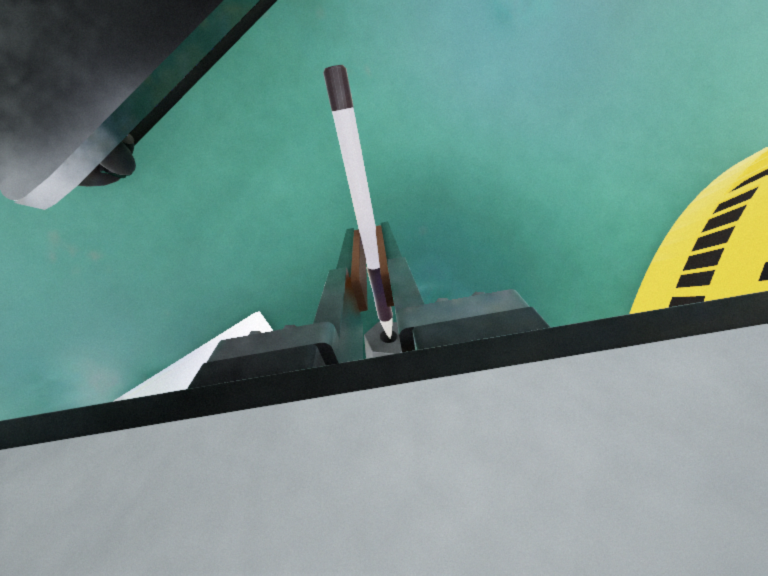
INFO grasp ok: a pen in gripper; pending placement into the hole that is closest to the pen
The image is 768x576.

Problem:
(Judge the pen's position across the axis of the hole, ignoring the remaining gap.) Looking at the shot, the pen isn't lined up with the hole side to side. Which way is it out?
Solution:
Right
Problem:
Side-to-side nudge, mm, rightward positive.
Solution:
-1.1 mm
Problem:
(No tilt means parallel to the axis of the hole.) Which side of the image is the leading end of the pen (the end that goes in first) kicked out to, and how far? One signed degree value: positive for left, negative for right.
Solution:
-8°
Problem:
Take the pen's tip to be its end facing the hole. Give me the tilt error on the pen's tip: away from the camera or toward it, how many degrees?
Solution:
Away from the camera, 2°
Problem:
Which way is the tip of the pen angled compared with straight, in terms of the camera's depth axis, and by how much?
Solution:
Away from the camera, 2°
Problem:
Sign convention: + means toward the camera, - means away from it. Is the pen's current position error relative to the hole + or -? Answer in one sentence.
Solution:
The error is +.
